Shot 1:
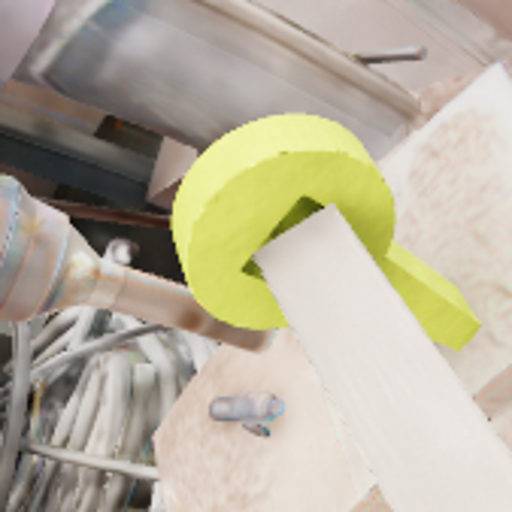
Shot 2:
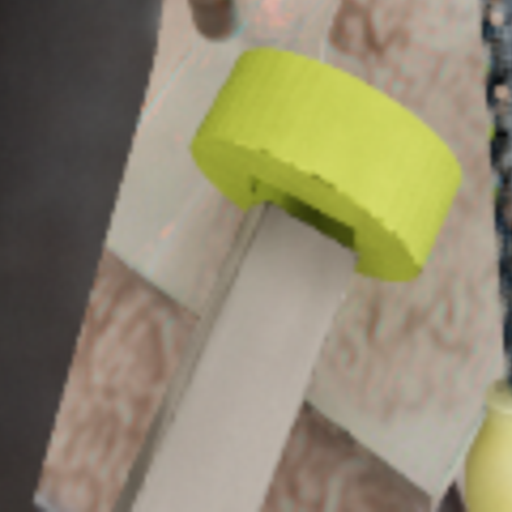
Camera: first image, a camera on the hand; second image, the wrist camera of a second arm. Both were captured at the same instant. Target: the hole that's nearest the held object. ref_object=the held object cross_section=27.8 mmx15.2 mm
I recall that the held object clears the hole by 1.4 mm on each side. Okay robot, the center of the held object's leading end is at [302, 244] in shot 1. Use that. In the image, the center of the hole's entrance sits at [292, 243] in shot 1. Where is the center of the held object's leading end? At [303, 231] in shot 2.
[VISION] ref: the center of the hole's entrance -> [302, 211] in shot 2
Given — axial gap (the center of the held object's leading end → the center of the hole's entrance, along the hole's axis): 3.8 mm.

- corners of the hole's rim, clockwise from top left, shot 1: [303, 194], [346, 218], [282, 290], [239, 270]
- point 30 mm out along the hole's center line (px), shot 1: [317, 296]
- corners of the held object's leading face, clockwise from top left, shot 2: [247, 208], [268, 199], [361, 254], [337, 261]
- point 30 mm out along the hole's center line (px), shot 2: [243, 327]
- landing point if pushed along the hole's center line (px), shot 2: [310, 217]
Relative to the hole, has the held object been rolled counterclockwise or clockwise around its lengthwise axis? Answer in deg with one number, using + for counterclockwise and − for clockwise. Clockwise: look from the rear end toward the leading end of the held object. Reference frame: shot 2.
-24
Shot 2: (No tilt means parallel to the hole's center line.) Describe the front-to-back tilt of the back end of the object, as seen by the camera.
Leaning toward the camera
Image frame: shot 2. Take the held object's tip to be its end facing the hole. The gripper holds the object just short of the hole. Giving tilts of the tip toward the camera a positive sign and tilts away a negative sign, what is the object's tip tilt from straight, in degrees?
-2°
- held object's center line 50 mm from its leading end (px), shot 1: [353, 326]
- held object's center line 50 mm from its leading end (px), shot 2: [215, 439]
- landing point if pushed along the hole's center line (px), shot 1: [299, 238]
